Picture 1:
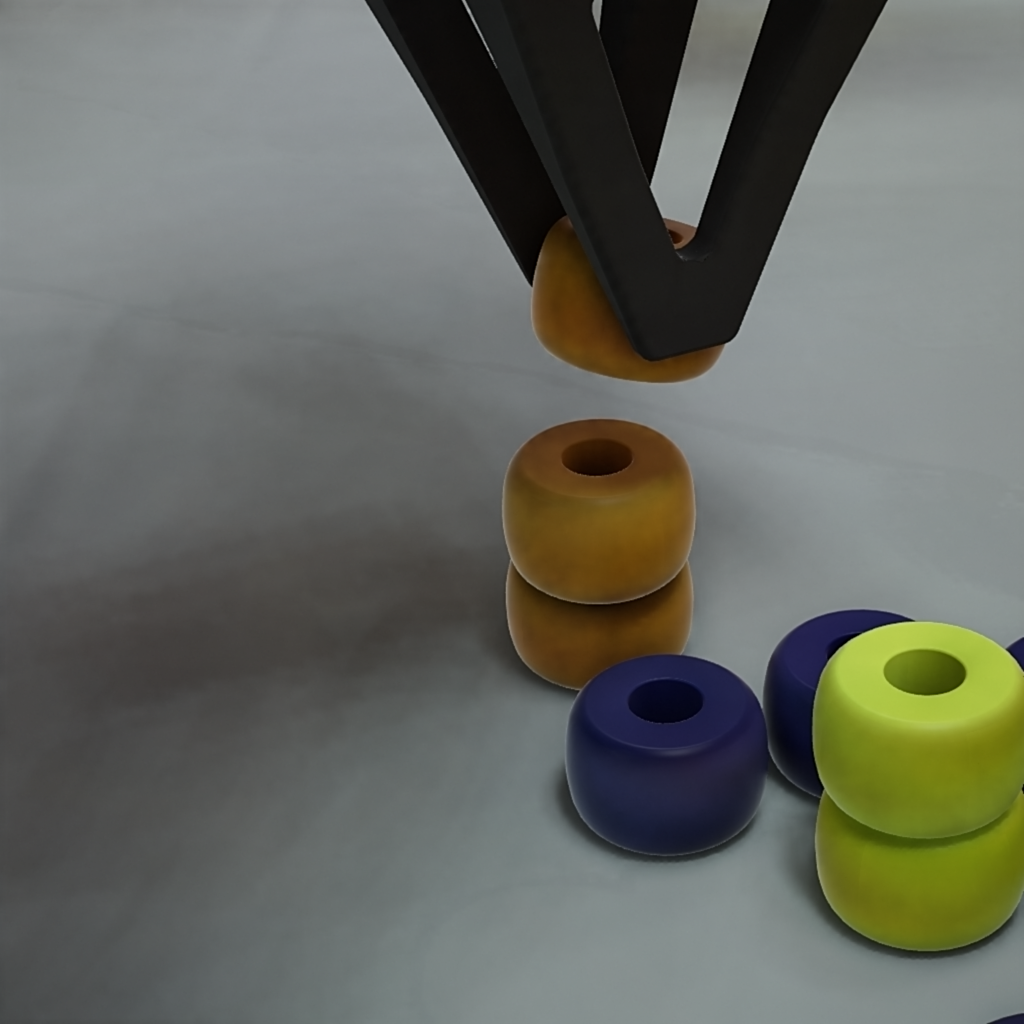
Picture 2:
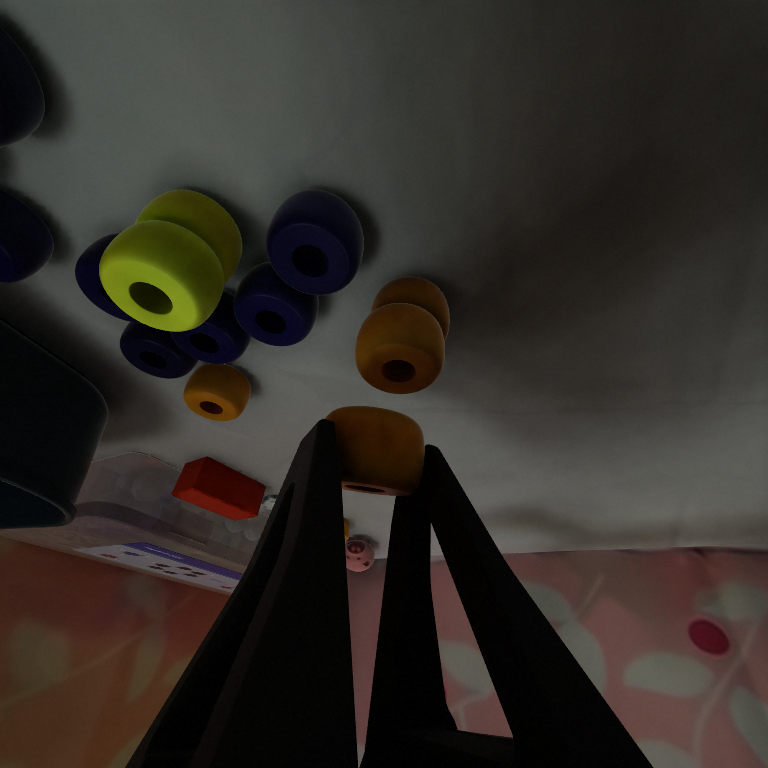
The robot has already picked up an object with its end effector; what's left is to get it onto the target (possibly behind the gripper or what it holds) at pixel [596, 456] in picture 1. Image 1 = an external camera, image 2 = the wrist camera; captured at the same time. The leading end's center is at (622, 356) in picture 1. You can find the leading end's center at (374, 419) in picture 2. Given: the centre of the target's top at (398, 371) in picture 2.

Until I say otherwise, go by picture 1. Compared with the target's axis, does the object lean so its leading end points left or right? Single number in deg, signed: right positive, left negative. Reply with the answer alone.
-12

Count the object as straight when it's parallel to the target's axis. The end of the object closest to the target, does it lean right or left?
It leans left.

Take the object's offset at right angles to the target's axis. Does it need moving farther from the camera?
Yes.

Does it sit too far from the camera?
No.

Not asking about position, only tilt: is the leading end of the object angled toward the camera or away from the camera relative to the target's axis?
Toward

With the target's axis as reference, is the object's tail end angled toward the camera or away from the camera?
Away
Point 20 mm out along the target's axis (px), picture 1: (592, 336)
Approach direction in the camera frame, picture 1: [0.05, 0.85, 0.53]
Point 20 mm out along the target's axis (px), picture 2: (394, 427)
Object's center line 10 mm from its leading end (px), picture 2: (369, 455)
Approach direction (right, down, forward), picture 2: [0.08, -0.78, 0.63]
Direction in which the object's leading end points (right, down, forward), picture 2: [0.13, -0.92, 0.38]
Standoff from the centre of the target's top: 18.6 mm
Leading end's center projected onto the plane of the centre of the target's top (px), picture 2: (380, 369)
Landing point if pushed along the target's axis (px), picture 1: (625, 468)

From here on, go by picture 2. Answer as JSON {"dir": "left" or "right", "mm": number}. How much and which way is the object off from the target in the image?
{"dir": "left", "mm": 5.6}

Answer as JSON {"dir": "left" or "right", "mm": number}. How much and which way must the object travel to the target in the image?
{"dir": "right", "mm": 5.6}

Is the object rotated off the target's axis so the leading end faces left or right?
Right
